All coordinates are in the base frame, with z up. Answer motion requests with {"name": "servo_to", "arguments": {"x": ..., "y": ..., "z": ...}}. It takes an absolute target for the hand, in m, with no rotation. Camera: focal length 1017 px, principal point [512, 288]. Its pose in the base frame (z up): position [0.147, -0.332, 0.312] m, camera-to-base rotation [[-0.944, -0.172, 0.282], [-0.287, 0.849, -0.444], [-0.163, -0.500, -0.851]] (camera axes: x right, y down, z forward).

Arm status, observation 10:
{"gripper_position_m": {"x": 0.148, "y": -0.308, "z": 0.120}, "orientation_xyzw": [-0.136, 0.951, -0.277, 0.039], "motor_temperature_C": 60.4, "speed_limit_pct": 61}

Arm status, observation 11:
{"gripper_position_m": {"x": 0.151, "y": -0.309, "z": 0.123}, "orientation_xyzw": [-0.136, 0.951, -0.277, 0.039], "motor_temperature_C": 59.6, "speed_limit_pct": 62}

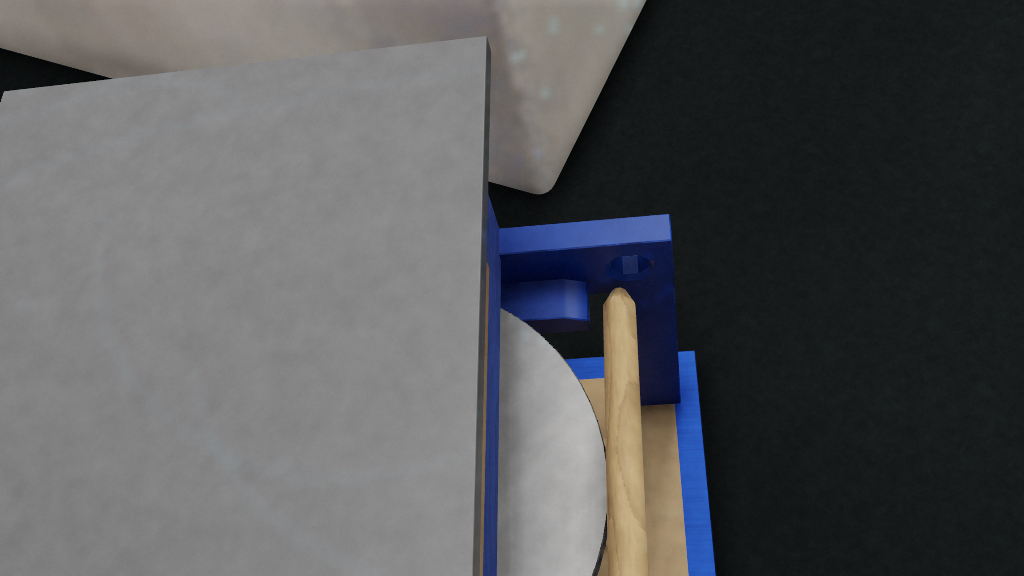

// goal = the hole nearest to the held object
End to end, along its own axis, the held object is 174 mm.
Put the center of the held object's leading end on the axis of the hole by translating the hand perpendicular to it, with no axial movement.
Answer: {"name": "servo_to", "arguments": {"x": 0.148, "y": -0.310, "z": 0.130}}

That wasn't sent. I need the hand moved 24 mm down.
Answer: {"name": "servo_to", "arguments": {"x": 0.151, "y": -0.309, "z": 0.099}}

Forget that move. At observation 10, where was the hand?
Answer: {"x": 0.148, "y": -0.308, "z": 0.120}

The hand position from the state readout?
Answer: {"x": 0.151, "y": -0.309, "z": 0.123}
